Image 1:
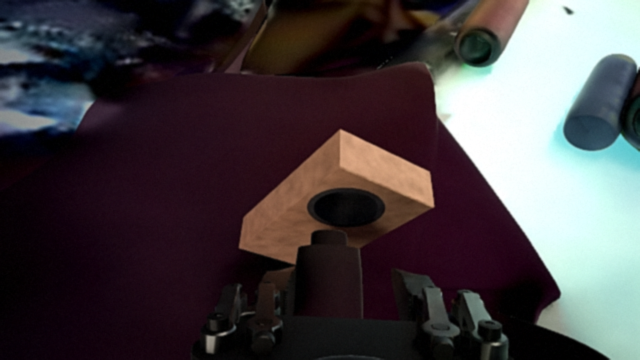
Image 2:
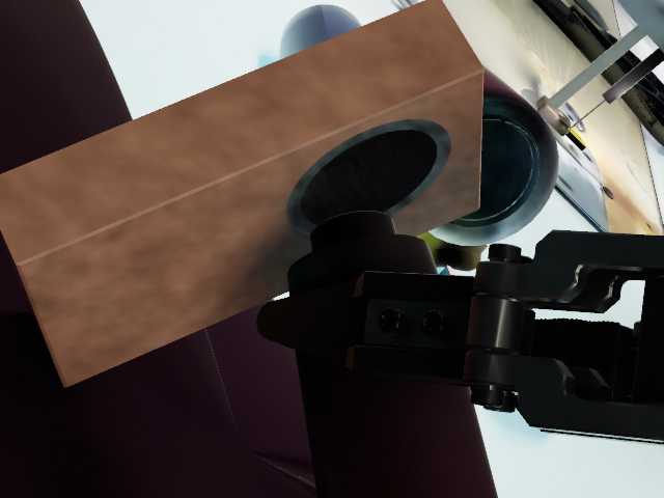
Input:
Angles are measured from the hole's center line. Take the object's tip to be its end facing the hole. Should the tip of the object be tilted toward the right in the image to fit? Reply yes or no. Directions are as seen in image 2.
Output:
no

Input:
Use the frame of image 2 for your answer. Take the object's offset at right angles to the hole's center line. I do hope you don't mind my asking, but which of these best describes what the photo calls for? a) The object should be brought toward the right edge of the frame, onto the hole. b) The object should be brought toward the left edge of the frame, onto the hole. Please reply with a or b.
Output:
a

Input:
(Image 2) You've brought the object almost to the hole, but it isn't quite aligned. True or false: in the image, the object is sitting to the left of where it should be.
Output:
True

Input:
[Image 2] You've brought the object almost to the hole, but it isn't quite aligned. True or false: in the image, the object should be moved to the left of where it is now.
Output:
False

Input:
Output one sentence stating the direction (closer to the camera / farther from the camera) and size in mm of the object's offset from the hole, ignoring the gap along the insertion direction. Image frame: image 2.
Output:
The object is 6 mm closer to the camera.

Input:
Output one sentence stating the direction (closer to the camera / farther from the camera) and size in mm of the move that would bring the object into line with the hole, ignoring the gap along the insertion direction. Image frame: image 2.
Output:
Move it 6 mm farther from the camera.

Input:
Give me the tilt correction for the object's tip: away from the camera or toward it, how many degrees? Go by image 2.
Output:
Away from the camera, 6.9°

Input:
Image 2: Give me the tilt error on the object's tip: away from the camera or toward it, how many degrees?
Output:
Toward the camera, 6.9°

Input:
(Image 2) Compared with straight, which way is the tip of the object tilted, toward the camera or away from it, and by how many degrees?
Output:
Toward the camera, 6.9°
